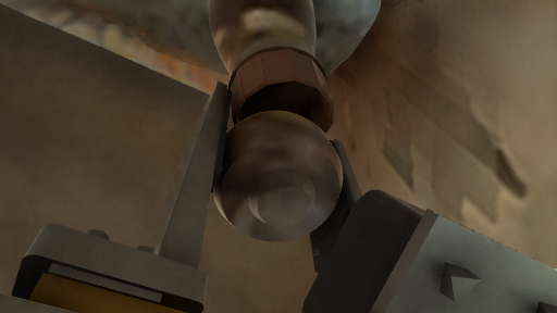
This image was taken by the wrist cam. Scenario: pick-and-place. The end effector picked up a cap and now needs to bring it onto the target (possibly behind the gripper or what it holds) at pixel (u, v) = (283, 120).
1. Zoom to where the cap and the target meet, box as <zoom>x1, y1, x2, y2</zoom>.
<zoom>110, 13, 410, 313</zoom>
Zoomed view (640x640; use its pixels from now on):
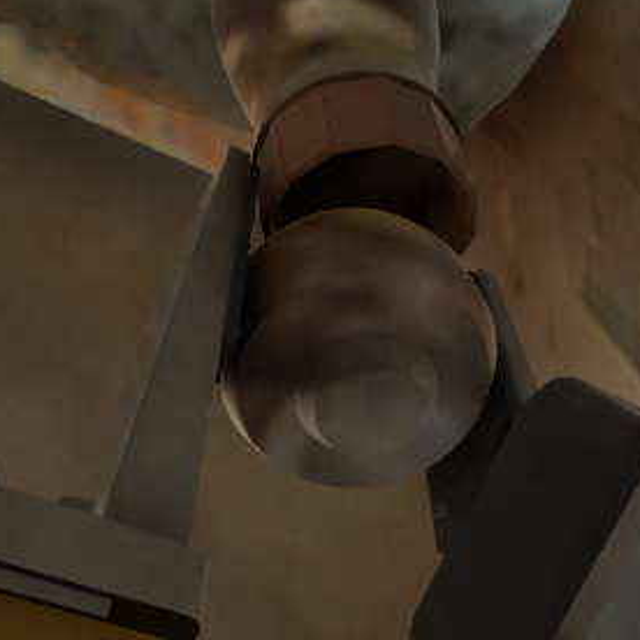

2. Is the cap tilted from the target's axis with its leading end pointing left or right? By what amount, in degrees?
3 degrees left

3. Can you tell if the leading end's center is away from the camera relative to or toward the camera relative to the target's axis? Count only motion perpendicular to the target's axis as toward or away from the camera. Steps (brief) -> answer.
Leading end at x=348, y=322, target at x=370, y=229
Gap along the axis ≈ 10.7 mm
Pushed straight on, it lands at x=341, y=277
Its miss has a component of 42.0 px away from the camera
Scale that way ≈ 4.26 px/mm
Offset = 42.0 / 4.26 = 9.9 mm
Answer: away

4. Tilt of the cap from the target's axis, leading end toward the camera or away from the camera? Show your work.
Leading end at x=348, y=322
20 mm back along its center line: x=365, y=387
If it were straight, that would be at x=365, y=419
The difference has a component of 25.7 px toward the camera
At about 4.05 px/mm, that's 25.7 / 4.05 = 6.3 mm
Its tail end leans asin(6.3 / 20) = 18° that way, so its leading end points away from the camera
Answer: away

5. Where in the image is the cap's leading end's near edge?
x=323, y=208

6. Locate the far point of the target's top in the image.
x=383, y=303

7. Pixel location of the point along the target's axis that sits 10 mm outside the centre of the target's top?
x=379, y=270
